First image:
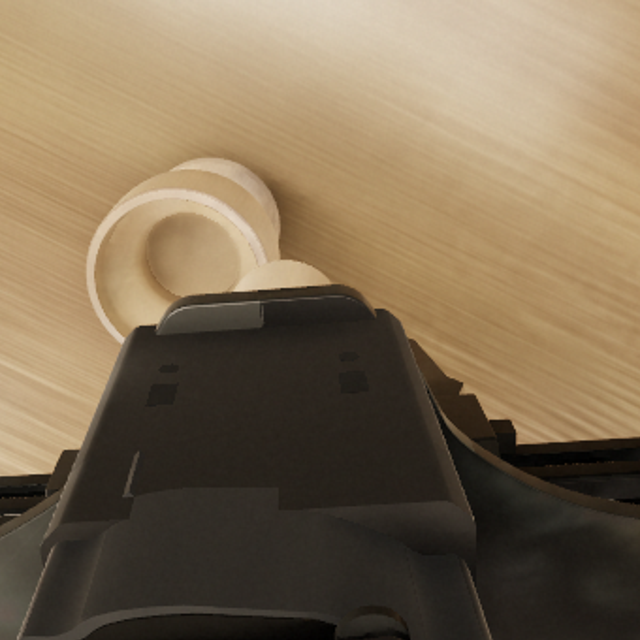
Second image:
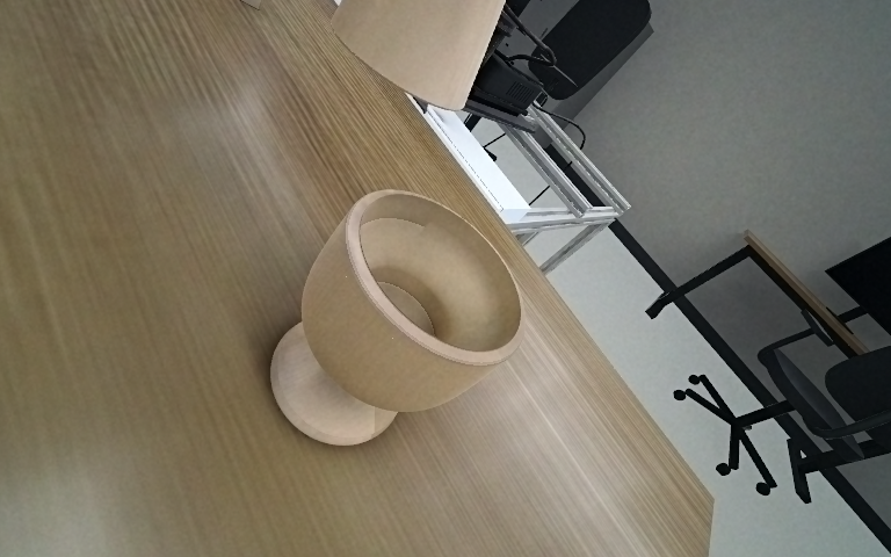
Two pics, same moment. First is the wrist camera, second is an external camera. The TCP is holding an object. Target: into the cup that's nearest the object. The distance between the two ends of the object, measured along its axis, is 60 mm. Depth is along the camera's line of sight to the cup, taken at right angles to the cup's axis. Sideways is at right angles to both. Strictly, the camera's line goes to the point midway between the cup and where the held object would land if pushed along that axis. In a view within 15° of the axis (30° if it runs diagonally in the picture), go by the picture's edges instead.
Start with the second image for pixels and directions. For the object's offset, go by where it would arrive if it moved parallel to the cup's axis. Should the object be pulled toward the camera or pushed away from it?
pulled
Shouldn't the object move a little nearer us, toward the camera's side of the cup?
Yes
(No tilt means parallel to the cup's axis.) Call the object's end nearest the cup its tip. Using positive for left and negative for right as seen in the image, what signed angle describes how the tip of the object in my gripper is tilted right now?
-4°
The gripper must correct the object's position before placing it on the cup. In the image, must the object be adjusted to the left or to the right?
To the right
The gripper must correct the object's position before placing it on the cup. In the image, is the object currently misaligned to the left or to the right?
To the left
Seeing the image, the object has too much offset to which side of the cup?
The left
